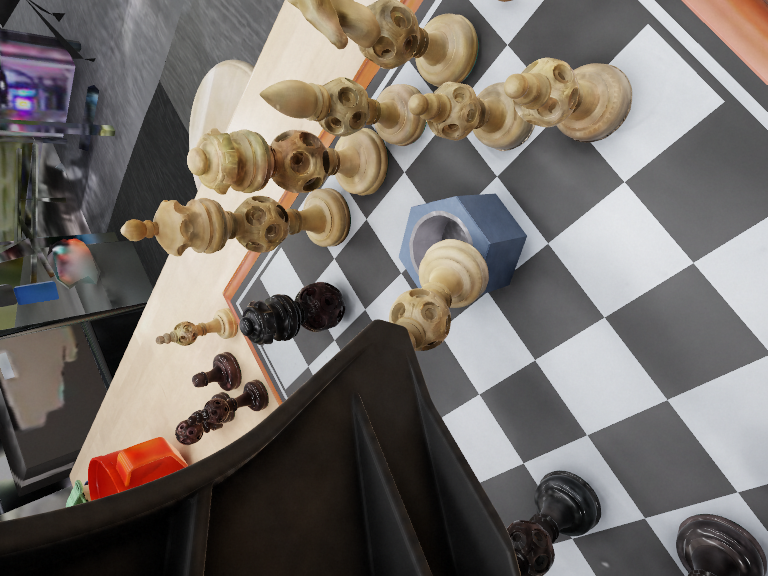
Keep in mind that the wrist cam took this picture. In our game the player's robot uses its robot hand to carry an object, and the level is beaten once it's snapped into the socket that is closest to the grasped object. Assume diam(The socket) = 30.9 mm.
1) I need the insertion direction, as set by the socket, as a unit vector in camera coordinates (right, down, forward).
[0.67, -0.17, 0.72]

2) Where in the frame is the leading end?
(455, 271)

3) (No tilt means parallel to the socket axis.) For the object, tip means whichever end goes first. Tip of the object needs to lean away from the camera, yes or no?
No

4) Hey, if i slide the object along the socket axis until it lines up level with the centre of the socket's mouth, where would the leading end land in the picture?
(464, 268)

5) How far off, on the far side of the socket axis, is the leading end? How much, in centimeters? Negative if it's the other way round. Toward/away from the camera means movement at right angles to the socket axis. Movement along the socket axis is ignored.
-1.0

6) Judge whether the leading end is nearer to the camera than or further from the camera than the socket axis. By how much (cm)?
nearer, 1.0 cm

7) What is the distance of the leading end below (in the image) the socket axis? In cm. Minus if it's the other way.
1.0

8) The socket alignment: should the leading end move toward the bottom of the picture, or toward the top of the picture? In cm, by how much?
up, 1.0 cm

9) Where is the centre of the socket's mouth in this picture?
(440, 251)

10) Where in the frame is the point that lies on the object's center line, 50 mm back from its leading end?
(409, 329)

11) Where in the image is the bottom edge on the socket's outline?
(448, 285)

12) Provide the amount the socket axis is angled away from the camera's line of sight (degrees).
36°
